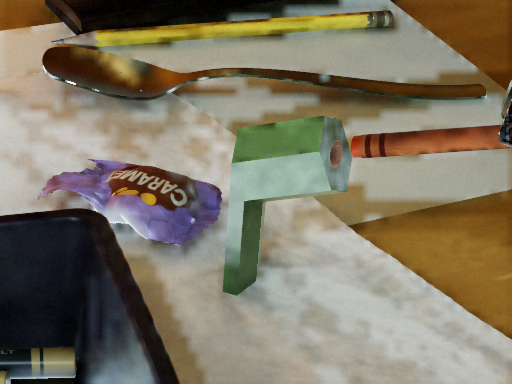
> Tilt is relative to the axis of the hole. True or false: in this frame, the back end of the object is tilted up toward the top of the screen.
False
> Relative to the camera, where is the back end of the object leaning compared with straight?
Away from the camera
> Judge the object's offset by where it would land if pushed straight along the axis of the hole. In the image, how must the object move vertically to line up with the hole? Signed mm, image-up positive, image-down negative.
-1.7 mm
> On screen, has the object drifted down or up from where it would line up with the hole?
Up
